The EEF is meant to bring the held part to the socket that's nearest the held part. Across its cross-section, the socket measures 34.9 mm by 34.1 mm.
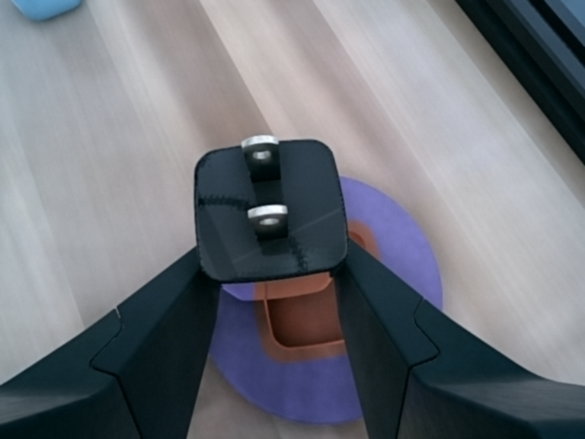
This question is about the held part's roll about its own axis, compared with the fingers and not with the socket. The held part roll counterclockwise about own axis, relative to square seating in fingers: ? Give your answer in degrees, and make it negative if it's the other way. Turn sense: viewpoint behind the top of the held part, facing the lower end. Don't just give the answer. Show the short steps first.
Across its lower end, its midline runs from (225, 253) to (327, 241)
Square in the fingers, that would run from (225, 248) to (328, 245)
So it's rolled about 5° counterclockwise
So: 5
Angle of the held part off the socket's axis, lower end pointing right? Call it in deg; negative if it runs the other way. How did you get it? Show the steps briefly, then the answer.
Lower end at (276, 247)
50 mm back along its center line: (265, 184)
If it were straight, that would be at (266, 190)
The difference has a component of 1.0 px left
At about 5.7 px/mm, that's 1.0 / 5.7 = 0.2 mm
Its top leans asin(0.2 / 50) = 0° that way
So: 0
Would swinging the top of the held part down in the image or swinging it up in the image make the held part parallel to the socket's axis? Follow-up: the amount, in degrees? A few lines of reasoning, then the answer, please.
Lower end at (276, 247)
50 mm back along its center line: (265, 184)
If it were straight, that would be at (266, 190)
The difference has a component of 6.3 px up in the image
At about 5.35 px/mm, that's 6.3 / 5.35 = 1.2 mm
Its top leans asin(1.2 / 50) = 1° that way, so its lower end points down in the image
So: 1 degree down
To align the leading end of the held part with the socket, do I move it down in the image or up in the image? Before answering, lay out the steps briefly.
Lower end at (276, 247), socket at (319, 287)
Gap along the axis ≈ 4.9 mm
Pushed straight in, it lands at (277, 250)
Its miss has a component of 37.1 px up in the image
Scale that way ≈ 3.19 px/mm
Offset = 37.1 / 3.19 = 11.6 mm
So: Down
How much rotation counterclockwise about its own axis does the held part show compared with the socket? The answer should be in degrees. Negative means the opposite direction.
-2
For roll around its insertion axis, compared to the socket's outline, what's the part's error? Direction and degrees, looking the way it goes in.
Clockwise 2°
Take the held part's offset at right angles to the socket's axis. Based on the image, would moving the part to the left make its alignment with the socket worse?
Yes
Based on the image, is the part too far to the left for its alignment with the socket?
Yes
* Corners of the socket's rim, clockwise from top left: (256, 243), (362, 226), (387, 335), (271, 355)
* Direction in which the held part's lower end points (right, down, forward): [0.00, 0.29, 0.96]
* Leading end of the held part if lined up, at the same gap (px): (320, 286)
